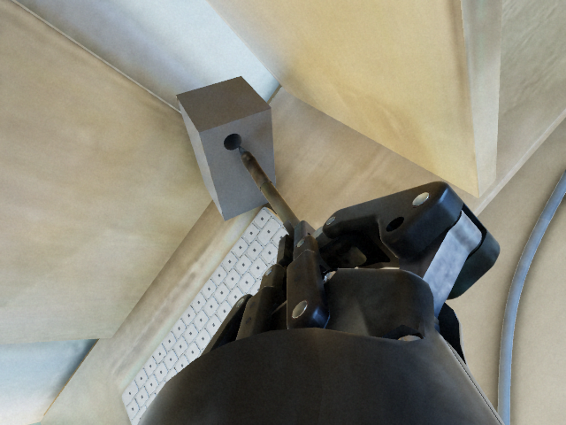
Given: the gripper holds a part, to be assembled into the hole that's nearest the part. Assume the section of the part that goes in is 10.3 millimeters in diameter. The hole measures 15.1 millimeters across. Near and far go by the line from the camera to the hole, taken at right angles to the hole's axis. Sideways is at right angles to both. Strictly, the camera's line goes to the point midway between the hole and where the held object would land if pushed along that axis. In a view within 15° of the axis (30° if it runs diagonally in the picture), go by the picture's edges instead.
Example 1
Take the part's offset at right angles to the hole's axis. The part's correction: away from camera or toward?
Toward the camera.
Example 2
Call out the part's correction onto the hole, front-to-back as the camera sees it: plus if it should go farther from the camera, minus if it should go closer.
-7 mm
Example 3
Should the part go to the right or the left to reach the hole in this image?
The left
